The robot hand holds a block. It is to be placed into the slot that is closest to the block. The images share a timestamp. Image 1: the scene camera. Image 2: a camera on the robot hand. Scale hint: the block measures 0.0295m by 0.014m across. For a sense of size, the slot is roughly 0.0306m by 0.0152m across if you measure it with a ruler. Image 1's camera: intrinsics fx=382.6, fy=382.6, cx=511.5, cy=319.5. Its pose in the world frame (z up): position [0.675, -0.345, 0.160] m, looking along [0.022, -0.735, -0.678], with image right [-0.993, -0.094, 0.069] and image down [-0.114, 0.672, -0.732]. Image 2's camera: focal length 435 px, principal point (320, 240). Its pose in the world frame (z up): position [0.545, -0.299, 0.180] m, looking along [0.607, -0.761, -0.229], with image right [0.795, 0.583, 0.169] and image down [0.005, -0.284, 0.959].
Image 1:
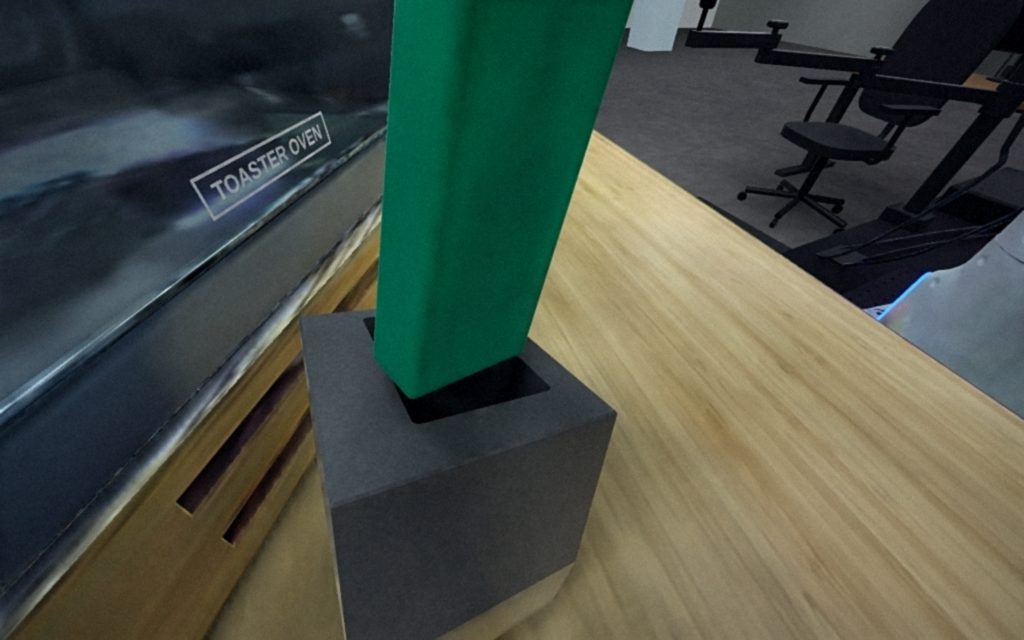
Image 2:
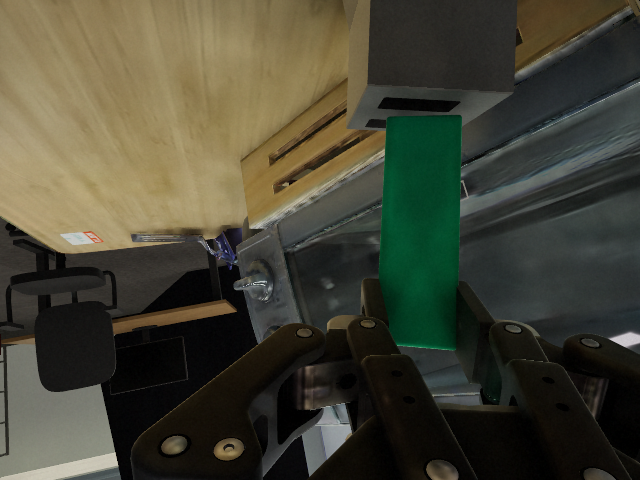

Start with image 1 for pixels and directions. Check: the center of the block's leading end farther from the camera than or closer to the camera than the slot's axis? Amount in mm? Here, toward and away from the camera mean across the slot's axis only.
2 mm farther
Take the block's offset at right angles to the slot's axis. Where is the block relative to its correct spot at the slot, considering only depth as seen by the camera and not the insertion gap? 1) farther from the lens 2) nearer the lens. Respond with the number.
1
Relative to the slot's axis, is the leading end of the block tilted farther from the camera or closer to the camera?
Farther
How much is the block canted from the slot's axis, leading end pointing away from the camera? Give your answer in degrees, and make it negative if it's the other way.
7
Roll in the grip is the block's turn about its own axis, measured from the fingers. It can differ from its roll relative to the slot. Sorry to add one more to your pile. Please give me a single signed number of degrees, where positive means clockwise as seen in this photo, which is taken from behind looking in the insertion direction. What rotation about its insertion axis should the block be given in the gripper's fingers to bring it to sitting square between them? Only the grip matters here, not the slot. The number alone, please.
11
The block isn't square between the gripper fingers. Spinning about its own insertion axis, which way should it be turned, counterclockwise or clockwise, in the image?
clockwise
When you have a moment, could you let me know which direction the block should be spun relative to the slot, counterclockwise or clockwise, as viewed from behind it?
Clockwise
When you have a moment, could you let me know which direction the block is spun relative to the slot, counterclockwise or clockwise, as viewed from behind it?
Counterclockwise
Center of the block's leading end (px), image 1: (453, 356)
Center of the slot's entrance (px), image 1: (474, 384)
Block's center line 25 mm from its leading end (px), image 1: (475, 245)
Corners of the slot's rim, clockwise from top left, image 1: (391, 380), (517, 355), (553, 389), (413, 425)
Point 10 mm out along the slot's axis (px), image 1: (477, 343)
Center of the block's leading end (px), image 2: (423, 122)
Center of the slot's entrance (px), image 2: (417, 105)
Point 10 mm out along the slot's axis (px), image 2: (416, 129)
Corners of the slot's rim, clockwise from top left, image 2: (384, 97), (461, 101), (448, 112), (376, 108)
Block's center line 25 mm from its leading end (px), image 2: (421, 180)
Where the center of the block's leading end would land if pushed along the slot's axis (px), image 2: (423, 108)
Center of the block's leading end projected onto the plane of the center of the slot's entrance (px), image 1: (452, 379)
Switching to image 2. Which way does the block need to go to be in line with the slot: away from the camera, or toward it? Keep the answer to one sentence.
It needs to go toward the camera.
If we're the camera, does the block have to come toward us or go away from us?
toward us
